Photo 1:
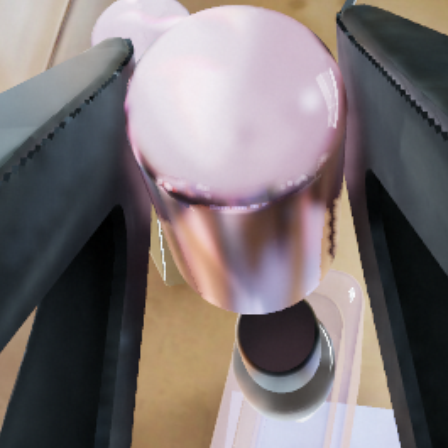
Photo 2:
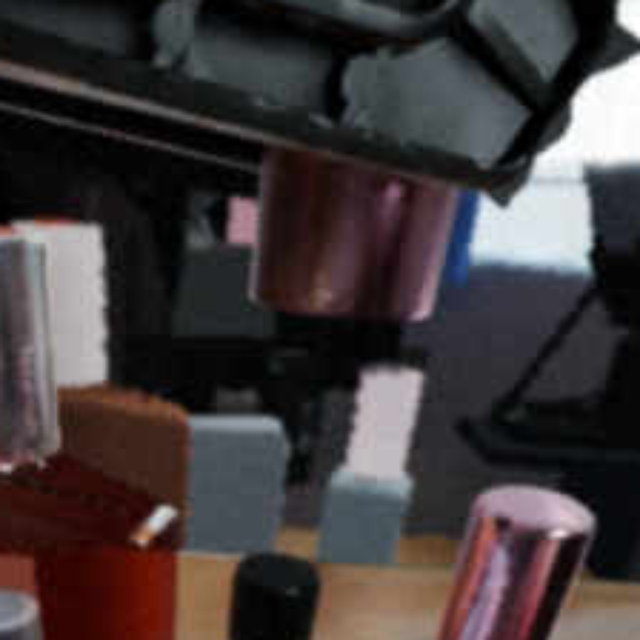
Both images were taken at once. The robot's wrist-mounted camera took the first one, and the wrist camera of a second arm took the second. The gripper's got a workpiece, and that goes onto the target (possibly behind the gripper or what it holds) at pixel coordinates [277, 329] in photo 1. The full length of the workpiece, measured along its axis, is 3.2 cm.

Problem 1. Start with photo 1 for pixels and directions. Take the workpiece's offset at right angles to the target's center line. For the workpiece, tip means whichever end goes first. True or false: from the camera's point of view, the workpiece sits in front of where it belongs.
False

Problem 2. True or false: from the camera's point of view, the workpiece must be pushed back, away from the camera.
False

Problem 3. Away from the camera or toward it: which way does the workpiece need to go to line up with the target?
toward
